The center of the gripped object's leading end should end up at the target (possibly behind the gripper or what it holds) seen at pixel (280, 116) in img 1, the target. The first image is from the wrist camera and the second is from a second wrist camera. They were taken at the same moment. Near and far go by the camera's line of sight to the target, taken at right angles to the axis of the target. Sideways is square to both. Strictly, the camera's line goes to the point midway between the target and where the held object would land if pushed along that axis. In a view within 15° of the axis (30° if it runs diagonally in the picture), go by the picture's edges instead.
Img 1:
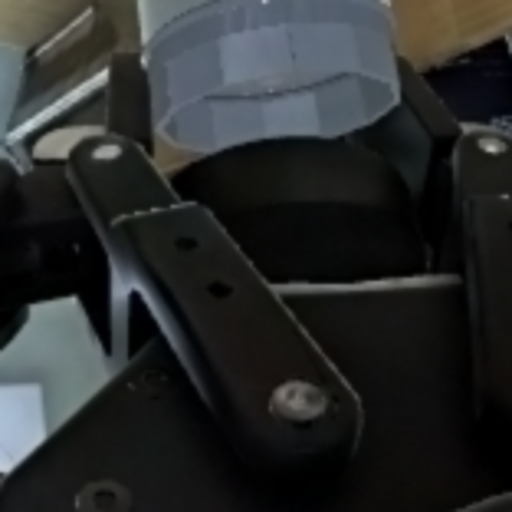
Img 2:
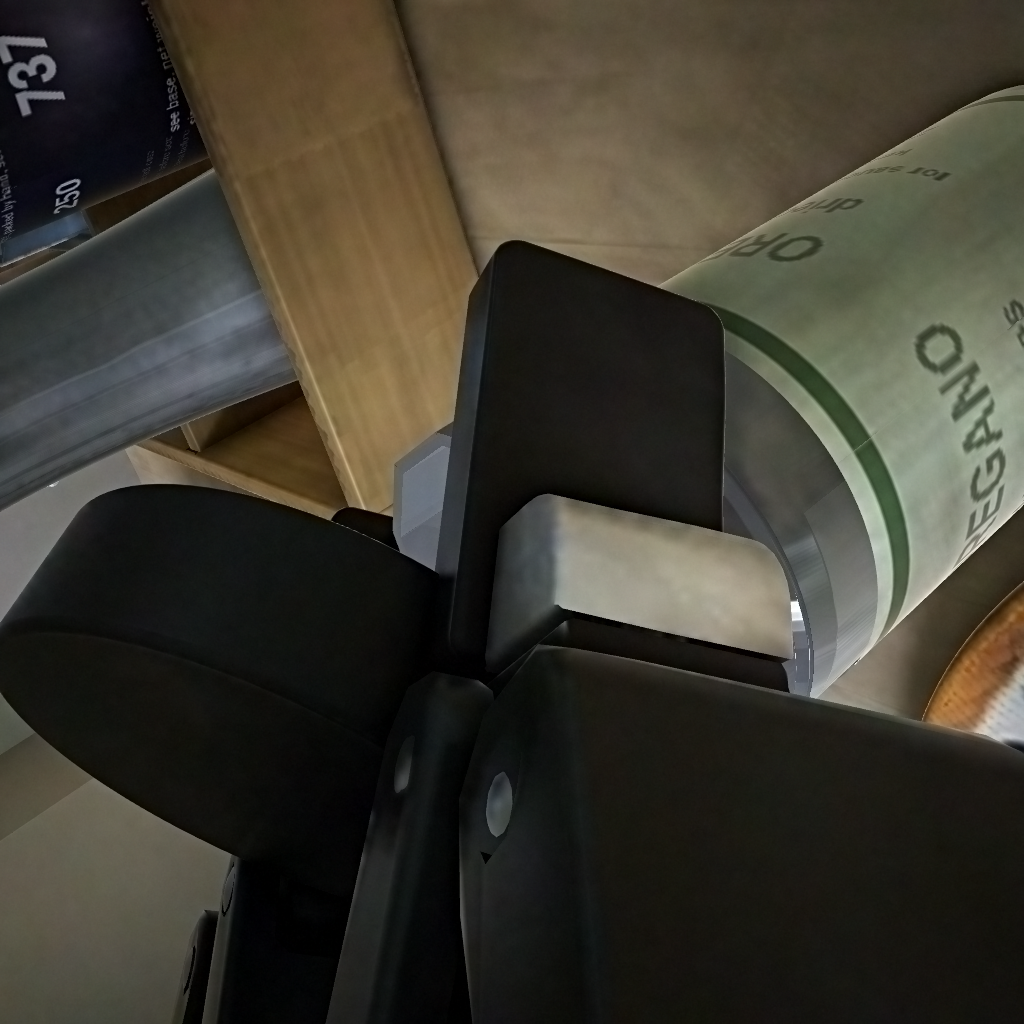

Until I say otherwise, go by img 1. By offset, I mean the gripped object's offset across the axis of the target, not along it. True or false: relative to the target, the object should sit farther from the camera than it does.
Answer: False
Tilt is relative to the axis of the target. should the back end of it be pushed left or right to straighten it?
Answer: left
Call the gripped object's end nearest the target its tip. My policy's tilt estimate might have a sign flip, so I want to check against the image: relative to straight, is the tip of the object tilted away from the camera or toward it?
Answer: The tip is tilted away from the camera.
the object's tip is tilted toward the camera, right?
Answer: no
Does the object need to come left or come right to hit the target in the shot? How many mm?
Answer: Right, 3.6 mm
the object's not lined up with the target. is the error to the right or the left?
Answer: to the left
